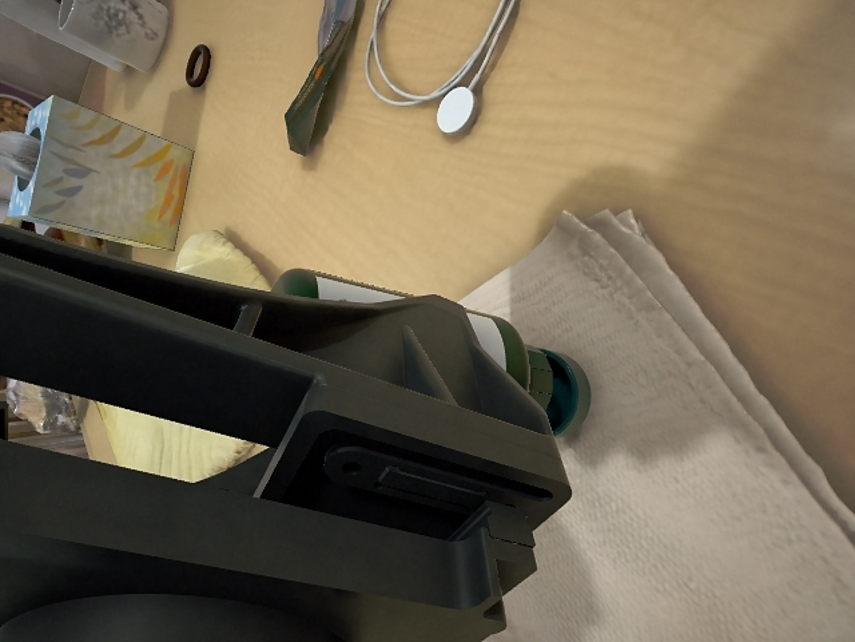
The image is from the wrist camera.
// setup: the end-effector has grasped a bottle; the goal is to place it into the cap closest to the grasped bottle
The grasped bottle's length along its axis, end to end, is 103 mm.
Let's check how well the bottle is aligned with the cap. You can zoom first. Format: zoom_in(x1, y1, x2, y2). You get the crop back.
zoom_in(440, 310, 600, 470)
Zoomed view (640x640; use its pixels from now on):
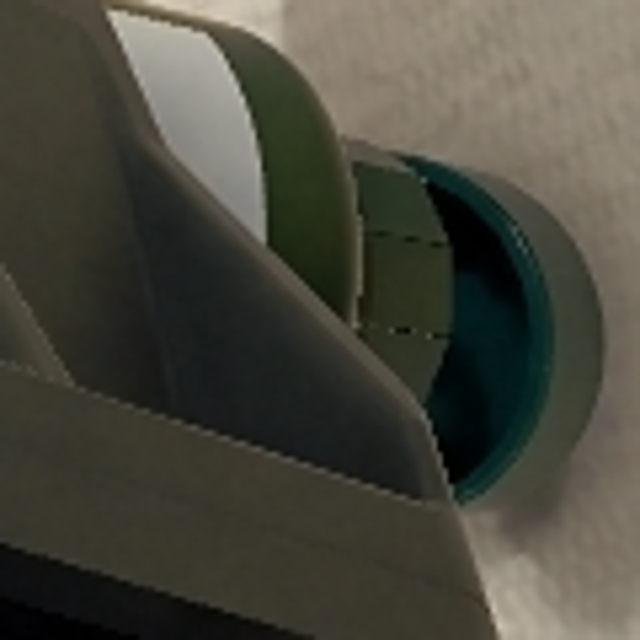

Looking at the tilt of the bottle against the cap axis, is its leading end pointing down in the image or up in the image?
Down

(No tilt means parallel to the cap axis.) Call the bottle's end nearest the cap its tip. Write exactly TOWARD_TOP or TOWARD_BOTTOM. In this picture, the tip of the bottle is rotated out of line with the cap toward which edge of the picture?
TOWARD_BOTTOM

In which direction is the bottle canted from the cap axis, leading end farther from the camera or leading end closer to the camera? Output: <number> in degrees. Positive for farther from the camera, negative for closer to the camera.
-21.4

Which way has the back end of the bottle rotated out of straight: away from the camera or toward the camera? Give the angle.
Away from the camera, 21.4°

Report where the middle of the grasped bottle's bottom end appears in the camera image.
(336, 302)

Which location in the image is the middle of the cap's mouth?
(373, 334)

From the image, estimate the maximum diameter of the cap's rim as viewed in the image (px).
333 px

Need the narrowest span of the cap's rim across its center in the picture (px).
298 px

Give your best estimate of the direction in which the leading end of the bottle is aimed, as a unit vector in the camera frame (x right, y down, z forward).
[0.86, 0.18, 0.47]

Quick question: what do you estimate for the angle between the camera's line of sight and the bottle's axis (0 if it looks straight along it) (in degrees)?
49.0 deg

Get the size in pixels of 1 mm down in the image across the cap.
9.6

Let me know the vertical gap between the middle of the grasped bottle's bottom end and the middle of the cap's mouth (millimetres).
8.8 mm

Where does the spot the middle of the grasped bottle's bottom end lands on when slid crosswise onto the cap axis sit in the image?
(334, 332)

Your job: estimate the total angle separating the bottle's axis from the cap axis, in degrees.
21.8 deg
